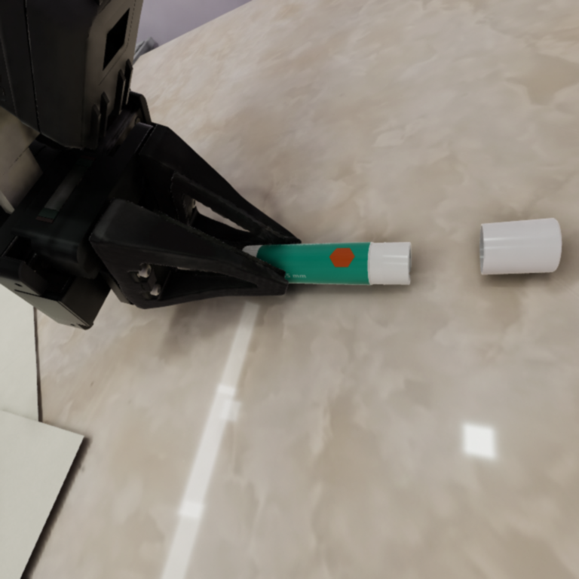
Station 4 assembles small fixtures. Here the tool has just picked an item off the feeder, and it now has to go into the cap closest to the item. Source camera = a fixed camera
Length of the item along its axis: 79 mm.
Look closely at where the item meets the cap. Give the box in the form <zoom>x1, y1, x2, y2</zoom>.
<zoom>259, 110, 579, 430</zoom>
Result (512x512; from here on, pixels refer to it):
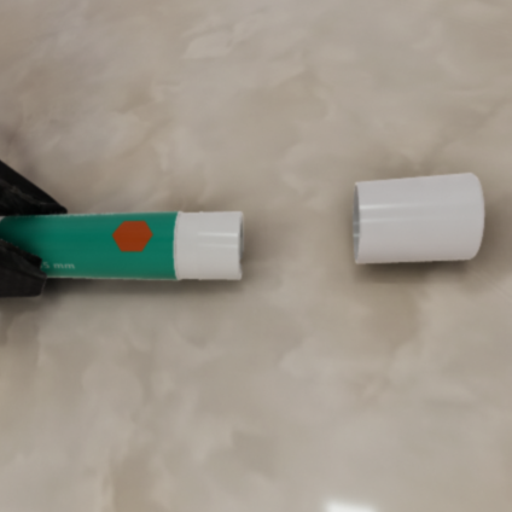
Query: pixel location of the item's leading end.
[241, 245]
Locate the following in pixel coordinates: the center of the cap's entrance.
[356, 223]
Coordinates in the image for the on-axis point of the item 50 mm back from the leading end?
[64, 246]
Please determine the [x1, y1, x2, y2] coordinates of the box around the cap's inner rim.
[353, 184, 359, 261]
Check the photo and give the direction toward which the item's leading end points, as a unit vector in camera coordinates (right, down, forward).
[0.92, 0.03, -0.40]
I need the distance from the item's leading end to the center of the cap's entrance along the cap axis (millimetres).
26 mm
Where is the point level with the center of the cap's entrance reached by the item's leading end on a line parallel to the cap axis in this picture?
[356, 240]
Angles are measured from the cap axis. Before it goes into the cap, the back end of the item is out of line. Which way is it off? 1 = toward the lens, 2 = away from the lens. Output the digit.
1
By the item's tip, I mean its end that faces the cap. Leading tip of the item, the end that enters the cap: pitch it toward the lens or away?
Toward the lens
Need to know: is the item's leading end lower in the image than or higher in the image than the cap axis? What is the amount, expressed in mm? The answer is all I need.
Lower, 4 mm
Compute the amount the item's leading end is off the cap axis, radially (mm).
4 mm
